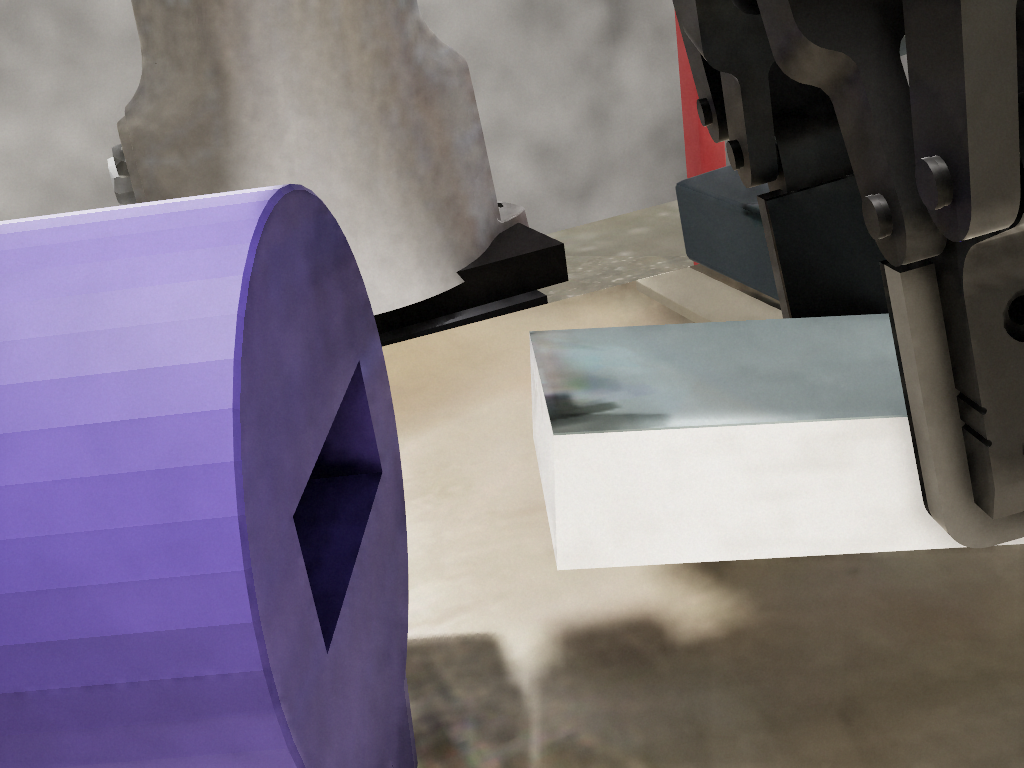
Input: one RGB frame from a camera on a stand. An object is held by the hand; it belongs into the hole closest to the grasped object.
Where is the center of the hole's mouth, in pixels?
[345, 490]
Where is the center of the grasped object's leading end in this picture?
[541, 435]
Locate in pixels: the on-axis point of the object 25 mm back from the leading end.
[708, 426]
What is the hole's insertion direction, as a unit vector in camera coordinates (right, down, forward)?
[-0.99, 0.11, 0.09]
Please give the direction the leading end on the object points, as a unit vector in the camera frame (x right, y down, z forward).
[-1.00, 0.05, -0.03]
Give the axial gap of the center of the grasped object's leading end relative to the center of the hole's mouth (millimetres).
33.4
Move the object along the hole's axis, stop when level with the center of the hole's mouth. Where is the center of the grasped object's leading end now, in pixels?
[322, 458]
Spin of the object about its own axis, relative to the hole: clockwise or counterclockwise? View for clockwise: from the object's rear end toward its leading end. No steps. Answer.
clockwise
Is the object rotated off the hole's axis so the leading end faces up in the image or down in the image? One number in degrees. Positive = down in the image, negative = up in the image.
-3
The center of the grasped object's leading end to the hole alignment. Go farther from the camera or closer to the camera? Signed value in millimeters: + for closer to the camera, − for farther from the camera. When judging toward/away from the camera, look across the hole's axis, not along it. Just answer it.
-12.0
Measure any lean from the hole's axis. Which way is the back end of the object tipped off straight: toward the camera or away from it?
The back end is tipped away from the camera.
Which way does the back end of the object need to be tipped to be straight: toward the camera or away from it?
The back end needs to be tipped toward the camera.
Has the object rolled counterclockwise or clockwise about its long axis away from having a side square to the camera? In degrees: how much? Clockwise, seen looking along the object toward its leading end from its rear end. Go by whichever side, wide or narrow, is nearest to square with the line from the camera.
20° counterclockwise
